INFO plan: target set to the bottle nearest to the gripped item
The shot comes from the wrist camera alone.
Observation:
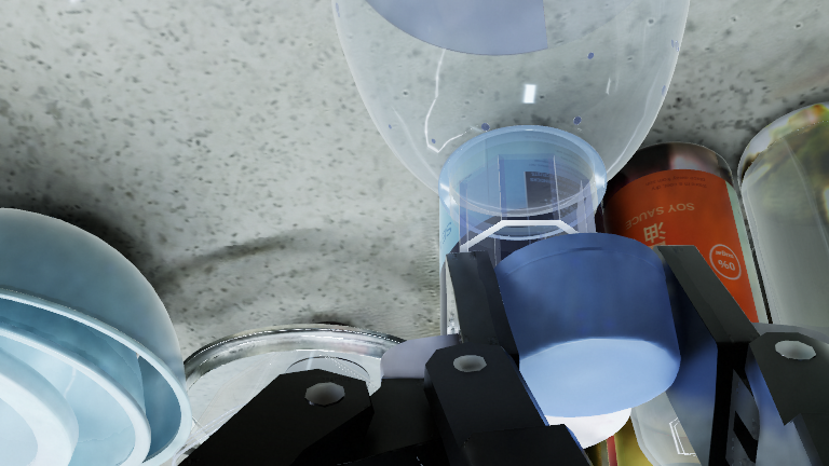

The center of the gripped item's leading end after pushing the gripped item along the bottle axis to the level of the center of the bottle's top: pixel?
(571, 265)

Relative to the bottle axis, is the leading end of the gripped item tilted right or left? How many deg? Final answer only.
2° left

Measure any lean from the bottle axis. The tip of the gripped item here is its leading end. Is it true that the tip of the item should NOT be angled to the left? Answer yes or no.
yes

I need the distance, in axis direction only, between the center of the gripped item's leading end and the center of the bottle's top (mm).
3.6

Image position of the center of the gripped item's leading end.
(573, 282)

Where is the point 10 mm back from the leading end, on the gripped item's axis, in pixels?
(581, 334)

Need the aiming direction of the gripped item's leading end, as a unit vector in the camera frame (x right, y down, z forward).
[-0.03, -0.82, 0.58]

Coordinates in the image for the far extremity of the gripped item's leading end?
(575, 325)

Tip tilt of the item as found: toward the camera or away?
As found, the tip is tilted 4° toward the camera.

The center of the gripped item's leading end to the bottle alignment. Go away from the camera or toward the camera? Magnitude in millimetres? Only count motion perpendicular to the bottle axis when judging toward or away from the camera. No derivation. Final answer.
1.9 mm toward

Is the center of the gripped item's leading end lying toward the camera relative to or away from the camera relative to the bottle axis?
away

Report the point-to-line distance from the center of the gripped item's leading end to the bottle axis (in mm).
7.8
